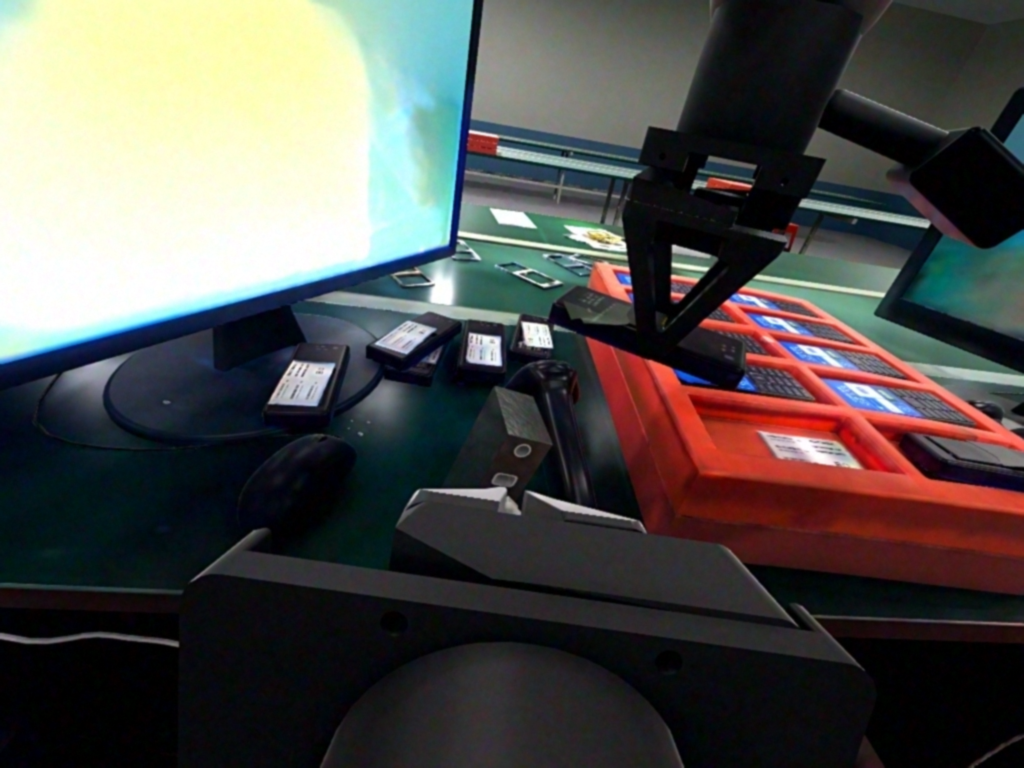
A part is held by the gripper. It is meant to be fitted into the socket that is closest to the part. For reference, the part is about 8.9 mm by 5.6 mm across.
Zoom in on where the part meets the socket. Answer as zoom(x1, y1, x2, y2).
zoom(450, 440, 560, 550)
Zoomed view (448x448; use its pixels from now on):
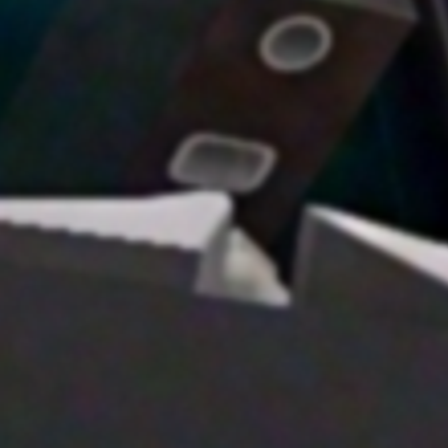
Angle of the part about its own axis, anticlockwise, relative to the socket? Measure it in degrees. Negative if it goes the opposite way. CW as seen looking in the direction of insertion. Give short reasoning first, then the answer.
Across its leading end, its midline runs from (244, 255) to (257, 245)
Matched to the socket, that would run from (247, 257) to (254, 243)
So it's rolled about 25° clockwise
Answer: -25
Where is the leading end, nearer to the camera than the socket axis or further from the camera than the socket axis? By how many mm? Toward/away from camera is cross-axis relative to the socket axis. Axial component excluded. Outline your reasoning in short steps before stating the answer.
Leading end at (251, 250), socket at (222, 163)
Gap along the axis ≈ 18.2 mm
Pushed straight in, it lands at (219, 125)
Its miss has a component of 37.2 px nearer to the camera
Scale that way ≈ 5.92 px/mm
Offset = 37.2 / 5.92 = 6.3 mm
Answer: Nearer, 6.3 mm
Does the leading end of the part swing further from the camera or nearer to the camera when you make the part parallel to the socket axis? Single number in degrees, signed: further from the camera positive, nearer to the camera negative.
-18
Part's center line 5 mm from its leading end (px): (249, 279)
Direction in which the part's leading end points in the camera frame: [0.03, -0.32, 0.95]
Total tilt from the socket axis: 21 degrees
